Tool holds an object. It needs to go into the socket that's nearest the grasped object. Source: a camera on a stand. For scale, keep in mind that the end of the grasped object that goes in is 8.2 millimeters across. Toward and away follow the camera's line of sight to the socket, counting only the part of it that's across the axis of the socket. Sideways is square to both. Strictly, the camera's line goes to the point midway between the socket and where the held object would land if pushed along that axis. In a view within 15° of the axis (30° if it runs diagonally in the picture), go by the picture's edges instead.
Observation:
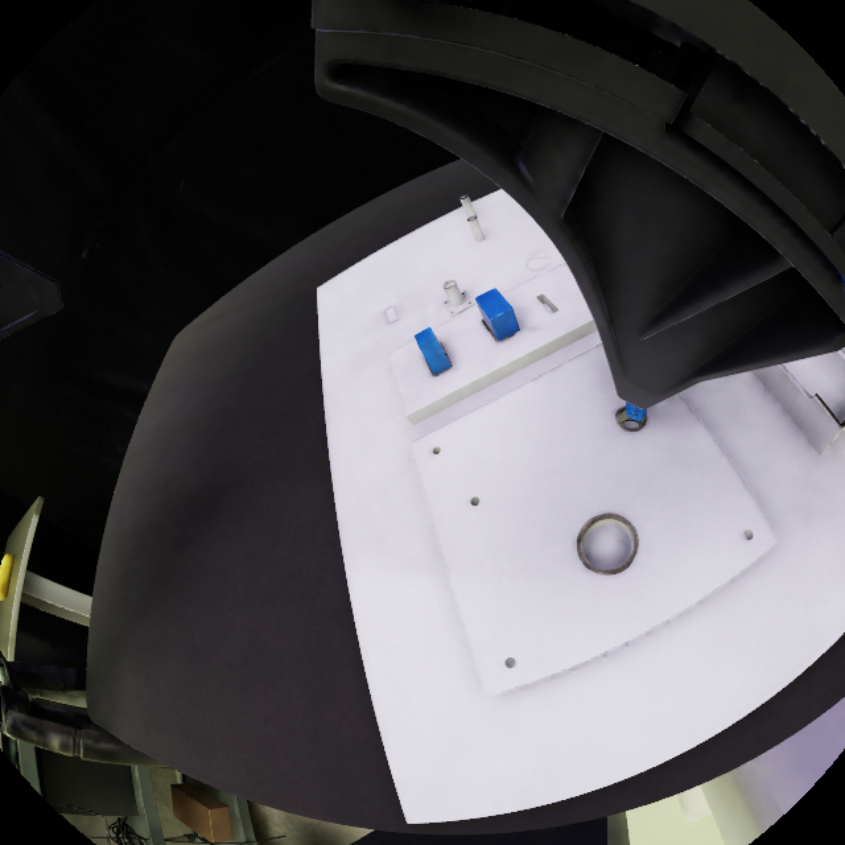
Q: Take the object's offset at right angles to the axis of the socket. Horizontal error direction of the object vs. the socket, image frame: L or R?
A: R

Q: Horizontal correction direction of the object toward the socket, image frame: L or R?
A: L

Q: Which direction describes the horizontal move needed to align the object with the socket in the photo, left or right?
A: Left
